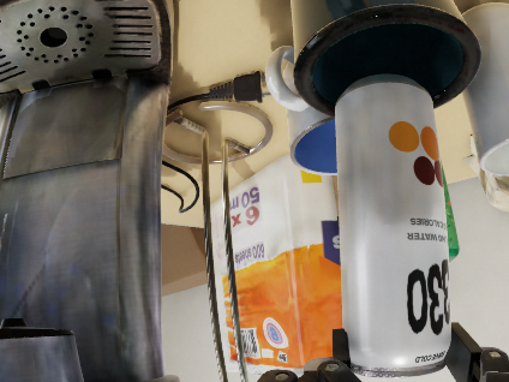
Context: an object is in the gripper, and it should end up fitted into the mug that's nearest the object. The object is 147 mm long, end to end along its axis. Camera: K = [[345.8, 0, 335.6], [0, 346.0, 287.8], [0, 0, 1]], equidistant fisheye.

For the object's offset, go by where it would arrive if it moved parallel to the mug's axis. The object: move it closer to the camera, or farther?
Closer

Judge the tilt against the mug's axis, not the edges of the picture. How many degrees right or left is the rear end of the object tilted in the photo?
5° left.

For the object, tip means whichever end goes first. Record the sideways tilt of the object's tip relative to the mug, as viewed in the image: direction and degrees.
Right, 5°

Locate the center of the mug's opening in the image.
[389, 76]

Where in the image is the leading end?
[382, 96]

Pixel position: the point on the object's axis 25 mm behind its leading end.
[387, 134]

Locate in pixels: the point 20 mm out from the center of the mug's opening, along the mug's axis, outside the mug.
[396, 105]

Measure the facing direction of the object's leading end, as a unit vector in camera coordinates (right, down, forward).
[-0.05, -1.00, 0.03]

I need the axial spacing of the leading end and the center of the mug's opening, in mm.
5.8 mm

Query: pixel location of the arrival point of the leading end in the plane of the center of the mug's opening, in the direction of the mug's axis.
[380, 88]
